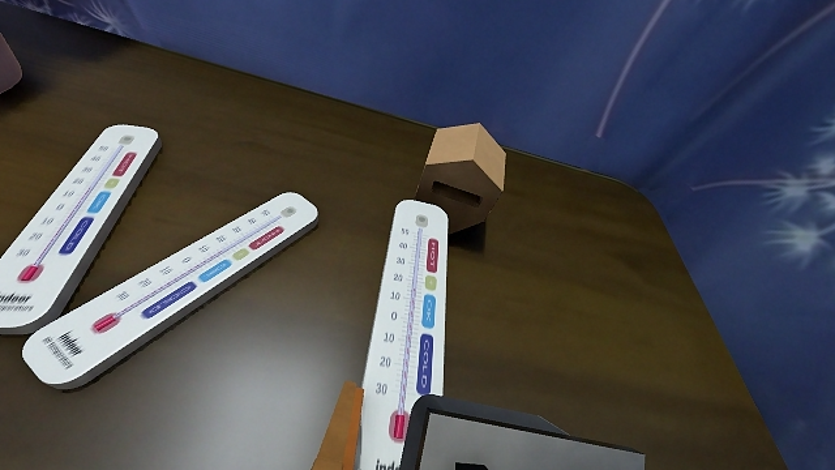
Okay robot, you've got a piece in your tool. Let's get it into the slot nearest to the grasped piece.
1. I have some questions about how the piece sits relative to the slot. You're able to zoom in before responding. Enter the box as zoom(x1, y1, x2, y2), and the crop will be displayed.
zoom(330, 160, 570, 400)
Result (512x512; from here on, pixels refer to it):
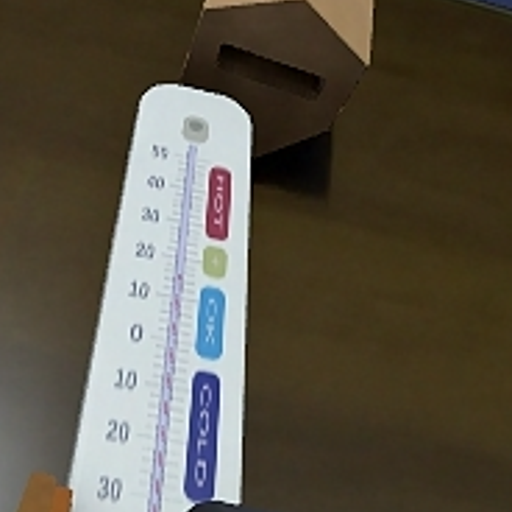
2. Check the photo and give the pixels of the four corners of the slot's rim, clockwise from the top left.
(222, 42), (327, 79), (315, 102), (213, 66)
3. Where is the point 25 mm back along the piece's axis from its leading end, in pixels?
(188, 165)
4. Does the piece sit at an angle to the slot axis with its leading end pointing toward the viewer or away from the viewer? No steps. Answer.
Away
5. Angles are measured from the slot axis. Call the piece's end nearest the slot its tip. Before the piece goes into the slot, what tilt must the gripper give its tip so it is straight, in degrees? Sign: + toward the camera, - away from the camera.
+1.7°
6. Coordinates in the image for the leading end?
(196, 99)
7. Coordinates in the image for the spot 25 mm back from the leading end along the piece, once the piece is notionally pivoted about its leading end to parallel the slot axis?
(176, 165)
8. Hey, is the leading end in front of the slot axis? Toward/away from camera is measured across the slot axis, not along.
No
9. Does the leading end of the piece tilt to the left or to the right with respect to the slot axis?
Left
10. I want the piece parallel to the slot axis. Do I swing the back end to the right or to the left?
Left
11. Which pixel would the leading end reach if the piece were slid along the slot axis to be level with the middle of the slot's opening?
(206, 65)
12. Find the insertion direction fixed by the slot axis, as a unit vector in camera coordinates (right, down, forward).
[0.21, -0.72, 0.66]
